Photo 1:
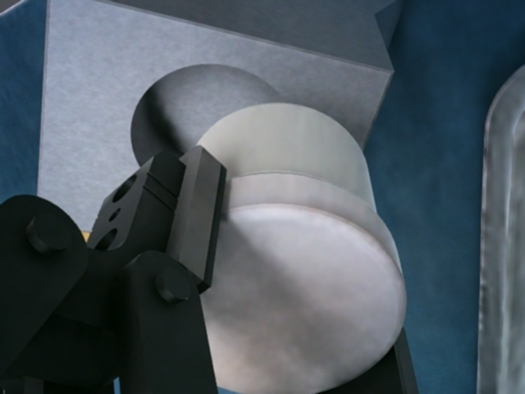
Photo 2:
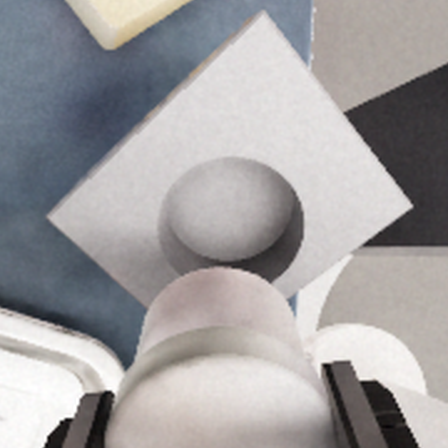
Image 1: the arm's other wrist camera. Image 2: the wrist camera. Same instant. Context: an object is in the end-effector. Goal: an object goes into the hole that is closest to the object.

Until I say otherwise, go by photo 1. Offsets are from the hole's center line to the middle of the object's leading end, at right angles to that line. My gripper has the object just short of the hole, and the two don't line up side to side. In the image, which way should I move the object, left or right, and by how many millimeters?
Left, 18.9 mm

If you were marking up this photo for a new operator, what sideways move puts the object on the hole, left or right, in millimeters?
Left, 18.9 mm

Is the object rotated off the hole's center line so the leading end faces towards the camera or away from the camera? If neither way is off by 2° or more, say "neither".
neither

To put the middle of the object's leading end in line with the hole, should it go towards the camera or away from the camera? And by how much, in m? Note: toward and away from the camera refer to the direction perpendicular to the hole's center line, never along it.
0.0103 m away

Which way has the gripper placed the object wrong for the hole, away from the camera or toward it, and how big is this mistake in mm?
Toward the camera, 10.3 mm.

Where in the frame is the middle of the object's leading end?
(277, 180)

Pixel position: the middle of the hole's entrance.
(214, 142)

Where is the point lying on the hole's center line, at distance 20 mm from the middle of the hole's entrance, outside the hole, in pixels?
(208, 177)

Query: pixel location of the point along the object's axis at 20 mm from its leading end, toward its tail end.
(276, 226)

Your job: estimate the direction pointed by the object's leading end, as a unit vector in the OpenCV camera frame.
[0.03, -0.57, 0.82]

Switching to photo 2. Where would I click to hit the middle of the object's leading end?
(219, 332)

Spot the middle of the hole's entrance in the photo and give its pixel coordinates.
(231, 229)

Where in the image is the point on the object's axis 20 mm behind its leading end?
(220, 372)

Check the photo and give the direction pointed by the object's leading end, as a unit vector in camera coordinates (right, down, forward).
[-0.02, -0.40, 0.91]

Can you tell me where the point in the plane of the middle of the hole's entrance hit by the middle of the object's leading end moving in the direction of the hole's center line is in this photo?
(219, 281)

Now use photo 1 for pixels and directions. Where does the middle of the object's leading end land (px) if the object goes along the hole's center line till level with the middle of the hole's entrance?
(277, 119)

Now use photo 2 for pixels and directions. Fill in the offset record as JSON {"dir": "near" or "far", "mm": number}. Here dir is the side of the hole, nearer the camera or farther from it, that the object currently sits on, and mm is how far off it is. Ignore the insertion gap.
{"dir": "far", "mm": 20.9}

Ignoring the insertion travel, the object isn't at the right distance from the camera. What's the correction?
Bring it closer to the camera.

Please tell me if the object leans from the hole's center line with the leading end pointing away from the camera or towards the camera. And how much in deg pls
0°

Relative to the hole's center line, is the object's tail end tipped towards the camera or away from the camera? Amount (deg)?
0°
